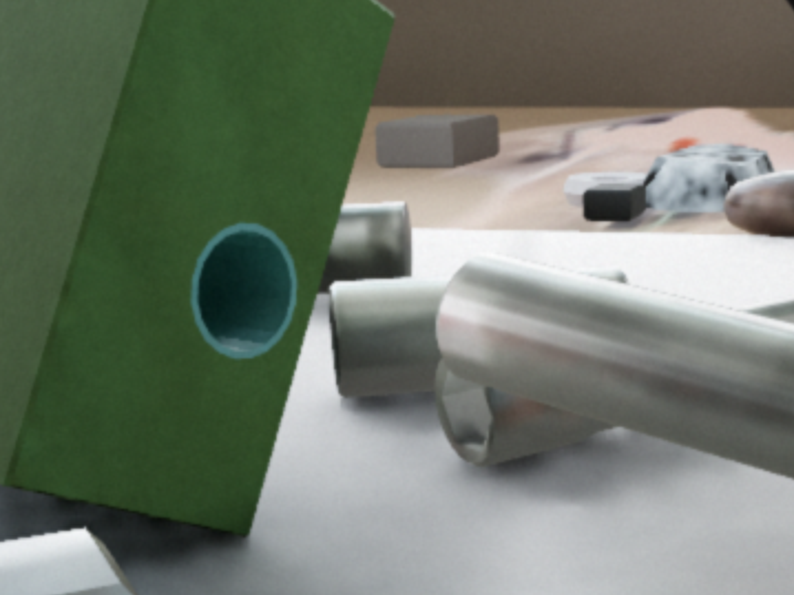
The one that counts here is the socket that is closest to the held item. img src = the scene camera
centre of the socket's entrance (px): (246, 291)
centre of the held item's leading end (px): (467, 313)
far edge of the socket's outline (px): (291, 297)
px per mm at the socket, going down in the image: 8.4
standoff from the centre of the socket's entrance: 41.1 mm
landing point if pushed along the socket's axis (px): (192, 274)
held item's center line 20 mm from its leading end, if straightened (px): (640, 337)
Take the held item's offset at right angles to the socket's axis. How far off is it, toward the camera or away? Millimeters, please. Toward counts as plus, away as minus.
+8.3 mm
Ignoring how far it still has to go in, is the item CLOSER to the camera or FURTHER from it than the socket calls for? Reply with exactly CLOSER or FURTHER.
CLOSER
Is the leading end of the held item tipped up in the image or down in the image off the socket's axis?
up
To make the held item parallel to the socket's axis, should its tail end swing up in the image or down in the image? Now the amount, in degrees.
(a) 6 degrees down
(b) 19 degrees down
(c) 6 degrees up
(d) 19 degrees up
c
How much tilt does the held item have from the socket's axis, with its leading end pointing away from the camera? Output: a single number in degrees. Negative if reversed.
-3
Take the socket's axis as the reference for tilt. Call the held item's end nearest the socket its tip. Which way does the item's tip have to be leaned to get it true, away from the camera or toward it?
Away
